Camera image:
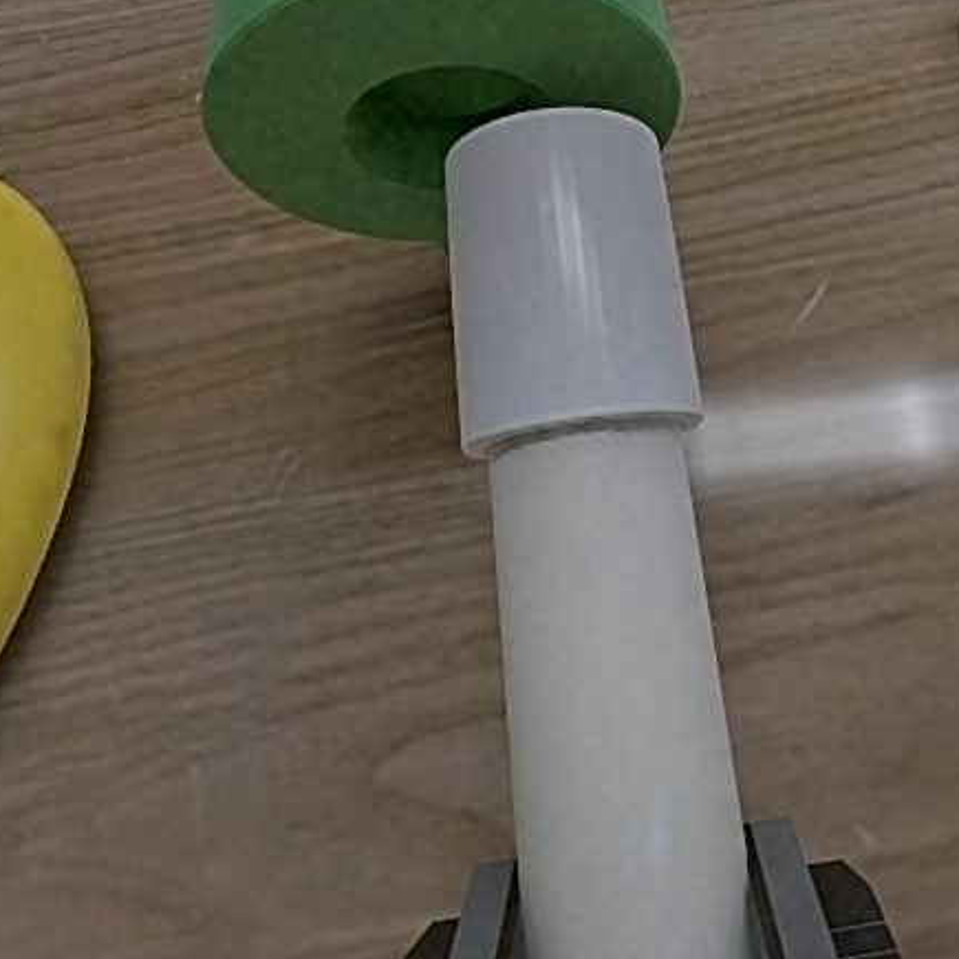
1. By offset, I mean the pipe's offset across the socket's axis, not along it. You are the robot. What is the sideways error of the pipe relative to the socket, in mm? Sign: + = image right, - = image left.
+15.2 mm

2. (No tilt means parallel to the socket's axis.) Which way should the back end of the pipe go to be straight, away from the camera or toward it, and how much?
Toward the camera, 7 degrees.

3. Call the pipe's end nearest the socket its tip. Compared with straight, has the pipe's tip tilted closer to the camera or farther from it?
Closer to the camera.

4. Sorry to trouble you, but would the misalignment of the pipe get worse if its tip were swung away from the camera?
No
